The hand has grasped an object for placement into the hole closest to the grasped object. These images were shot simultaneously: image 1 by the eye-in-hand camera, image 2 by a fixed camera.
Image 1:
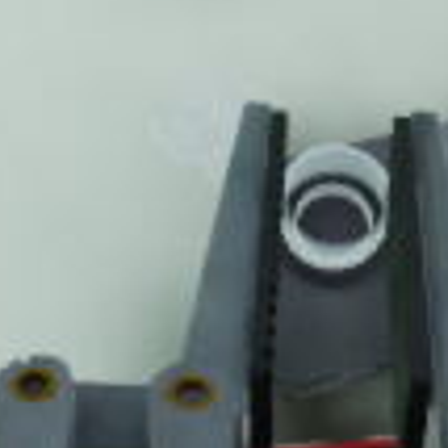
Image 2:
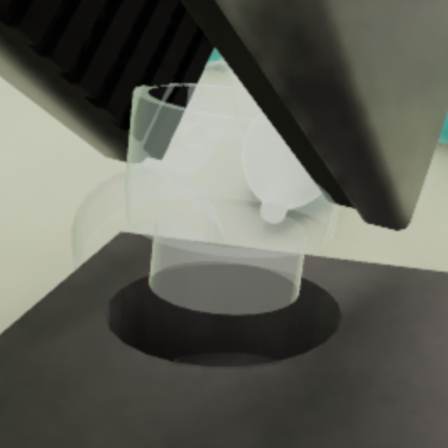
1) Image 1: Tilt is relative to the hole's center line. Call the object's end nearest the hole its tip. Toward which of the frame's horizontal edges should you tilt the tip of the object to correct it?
Toward the top edge
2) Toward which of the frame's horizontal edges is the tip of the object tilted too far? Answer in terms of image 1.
Toward the bottom edge
